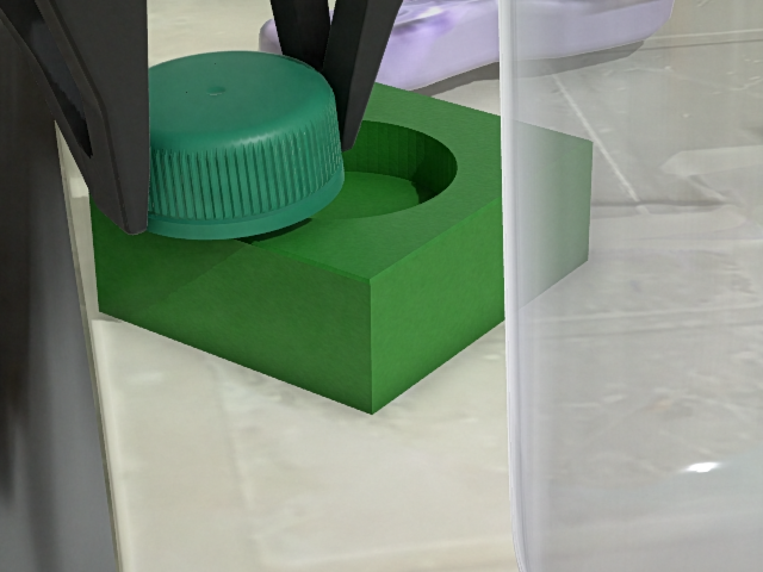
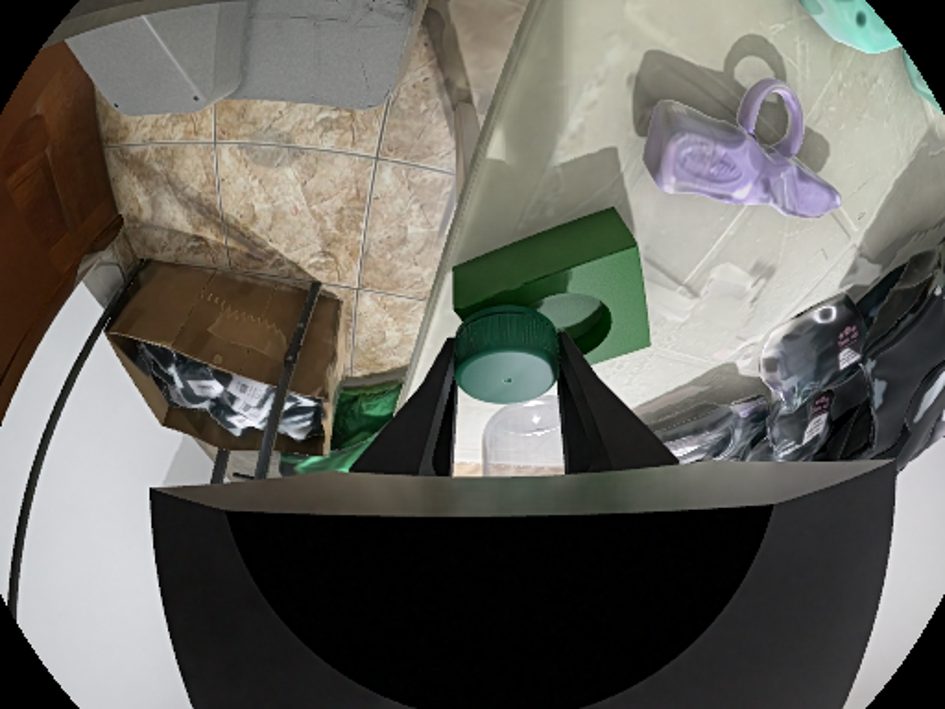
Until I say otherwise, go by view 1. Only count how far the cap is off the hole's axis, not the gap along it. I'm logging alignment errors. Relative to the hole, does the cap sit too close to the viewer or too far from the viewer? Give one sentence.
It sits too close to the viewer.
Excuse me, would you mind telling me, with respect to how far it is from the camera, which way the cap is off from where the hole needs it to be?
Too near the camera
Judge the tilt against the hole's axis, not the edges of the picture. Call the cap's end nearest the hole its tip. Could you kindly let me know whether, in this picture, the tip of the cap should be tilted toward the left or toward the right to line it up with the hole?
The tip should be tilted toward the left.
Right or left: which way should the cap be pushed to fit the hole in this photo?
It should be pushed to the right.
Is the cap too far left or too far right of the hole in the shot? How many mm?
Left, 20.8 mm
